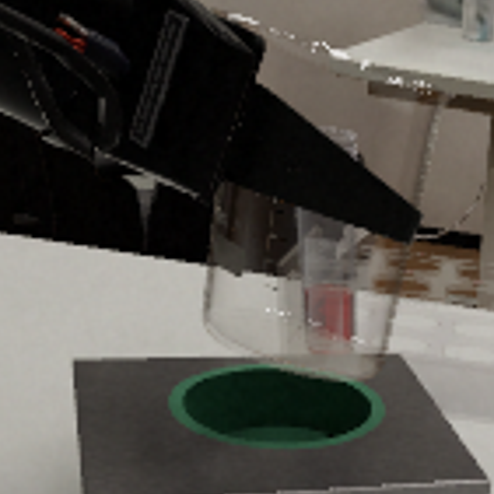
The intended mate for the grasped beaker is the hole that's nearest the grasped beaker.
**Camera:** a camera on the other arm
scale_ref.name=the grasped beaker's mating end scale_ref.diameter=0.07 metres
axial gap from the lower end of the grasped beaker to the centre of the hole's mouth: 20.5 mm
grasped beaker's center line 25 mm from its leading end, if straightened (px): [291, 282]
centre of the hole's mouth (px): [278, 403]
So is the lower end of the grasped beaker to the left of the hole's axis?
no
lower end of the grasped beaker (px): [293, 349]
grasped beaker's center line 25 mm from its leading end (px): [305, 283]
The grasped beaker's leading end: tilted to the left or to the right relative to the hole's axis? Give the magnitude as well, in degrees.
12° left
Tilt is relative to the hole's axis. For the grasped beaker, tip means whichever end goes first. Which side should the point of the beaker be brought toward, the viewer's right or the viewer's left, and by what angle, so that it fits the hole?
The viewer's right, 12°
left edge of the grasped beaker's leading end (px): [204, 326]
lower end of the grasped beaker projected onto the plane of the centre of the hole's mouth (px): [296, 399]
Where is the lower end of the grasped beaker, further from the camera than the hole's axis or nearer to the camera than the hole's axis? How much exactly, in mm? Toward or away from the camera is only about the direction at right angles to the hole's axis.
Hard to tell from this view: probably between 3.0 mm nearer and 12.0 mm further. A closer look or another angle would help.
